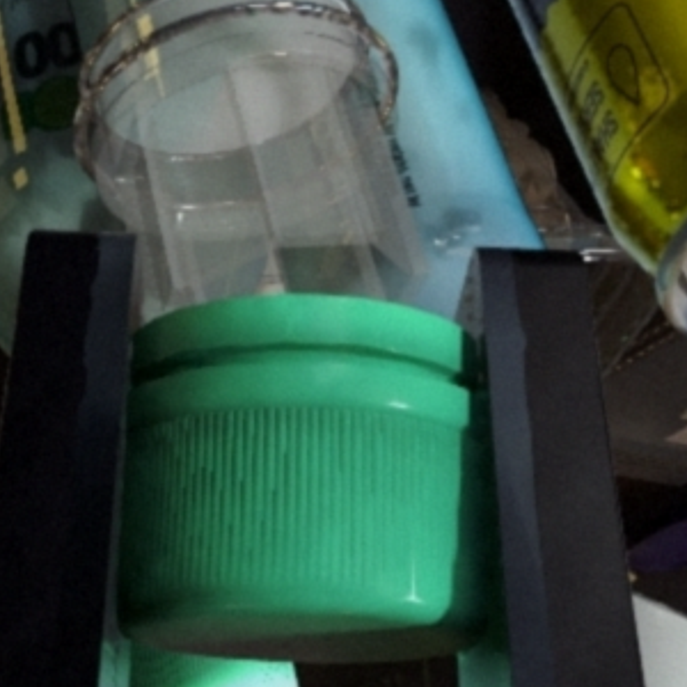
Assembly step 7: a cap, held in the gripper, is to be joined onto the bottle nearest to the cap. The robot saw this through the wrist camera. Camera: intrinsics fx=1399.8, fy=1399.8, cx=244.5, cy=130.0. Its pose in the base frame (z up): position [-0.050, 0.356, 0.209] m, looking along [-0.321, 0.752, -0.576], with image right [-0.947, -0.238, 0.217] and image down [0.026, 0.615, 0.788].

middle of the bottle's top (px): [291, 309]
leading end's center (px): [302, 355]
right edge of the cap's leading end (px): [481, 352]
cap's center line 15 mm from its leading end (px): [301, 576]
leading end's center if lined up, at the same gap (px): [303, 355]
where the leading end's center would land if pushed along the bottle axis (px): [290, 309]
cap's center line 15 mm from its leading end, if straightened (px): [359, 561]

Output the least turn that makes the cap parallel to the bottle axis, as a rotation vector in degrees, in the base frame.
[12, -11, 0]

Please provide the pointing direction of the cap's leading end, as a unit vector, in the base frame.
[-0.19, -0.21, -0.96]

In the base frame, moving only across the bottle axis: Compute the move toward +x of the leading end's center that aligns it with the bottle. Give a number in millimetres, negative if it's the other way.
-0.1

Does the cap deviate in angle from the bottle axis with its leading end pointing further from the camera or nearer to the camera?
nearer

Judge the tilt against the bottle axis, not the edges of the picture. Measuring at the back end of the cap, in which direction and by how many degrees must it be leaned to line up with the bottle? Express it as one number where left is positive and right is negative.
-15°

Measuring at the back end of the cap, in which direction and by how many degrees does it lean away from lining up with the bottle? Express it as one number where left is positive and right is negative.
+15°

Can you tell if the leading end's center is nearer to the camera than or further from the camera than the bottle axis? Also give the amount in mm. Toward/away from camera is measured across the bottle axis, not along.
nearer, 0.1 mm
